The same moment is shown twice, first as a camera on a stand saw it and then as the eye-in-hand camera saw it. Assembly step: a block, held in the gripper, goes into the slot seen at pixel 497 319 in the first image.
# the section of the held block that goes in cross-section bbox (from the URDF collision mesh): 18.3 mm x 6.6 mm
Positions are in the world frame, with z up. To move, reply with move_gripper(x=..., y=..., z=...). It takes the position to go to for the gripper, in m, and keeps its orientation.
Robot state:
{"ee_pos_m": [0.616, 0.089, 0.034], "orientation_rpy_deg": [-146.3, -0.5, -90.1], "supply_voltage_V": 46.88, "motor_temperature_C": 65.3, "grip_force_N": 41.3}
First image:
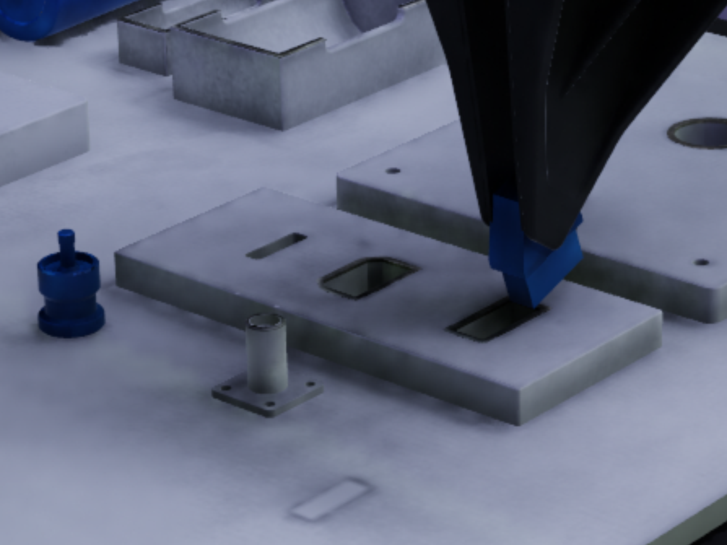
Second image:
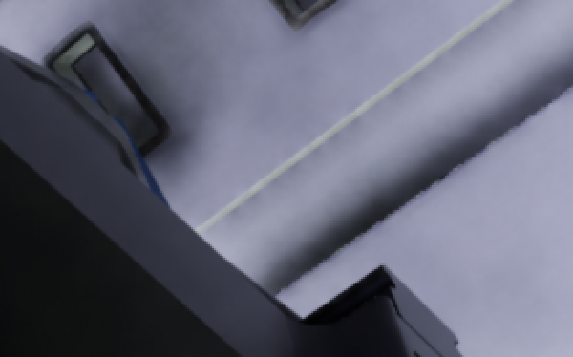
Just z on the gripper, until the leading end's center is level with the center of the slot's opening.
move_gripper(x=0.616, y=0.089, z=0.029)
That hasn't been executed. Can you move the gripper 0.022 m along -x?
move_gripper(x=0.594, y=0.089, z=0.034)
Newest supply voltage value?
46.88 V
